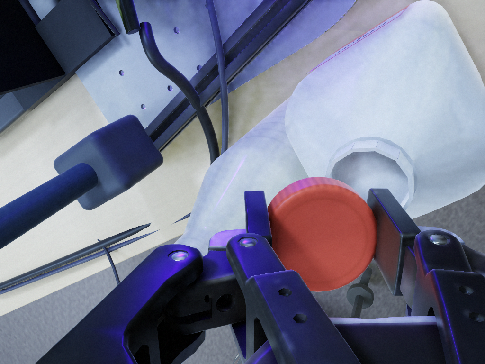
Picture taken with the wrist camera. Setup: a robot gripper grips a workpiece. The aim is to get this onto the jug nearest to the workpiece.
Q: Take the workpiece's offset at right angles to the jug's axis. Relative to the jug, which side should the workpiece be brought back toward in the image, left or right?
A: Right
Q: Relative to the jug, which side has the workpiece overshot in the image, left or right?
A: Left
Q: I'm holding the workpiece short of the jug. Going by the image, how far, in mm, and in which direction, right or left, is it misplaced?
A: 12 mm, left
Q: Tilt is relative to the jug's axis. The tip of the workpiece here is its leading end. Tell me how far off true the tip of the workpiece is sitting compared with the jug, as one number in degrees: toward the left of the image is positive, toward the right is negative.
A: 19°
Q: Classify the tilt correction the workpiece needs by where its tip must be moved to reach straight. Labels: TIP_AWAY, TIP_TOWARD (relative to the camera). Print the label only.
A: TIP_TOWARD
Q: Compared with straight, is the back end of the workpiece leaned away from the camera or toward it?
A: Toward the camera
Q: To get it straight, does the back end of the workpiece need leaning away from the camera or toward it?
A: Away from the camera
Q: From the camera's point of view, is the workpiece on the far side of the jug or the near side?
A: The far side
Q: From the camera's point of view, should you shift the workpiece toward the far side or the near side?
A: The near side
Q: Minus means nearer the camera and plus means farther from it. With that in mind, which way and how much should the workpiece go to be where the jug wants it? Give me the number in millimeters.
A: -12 mm
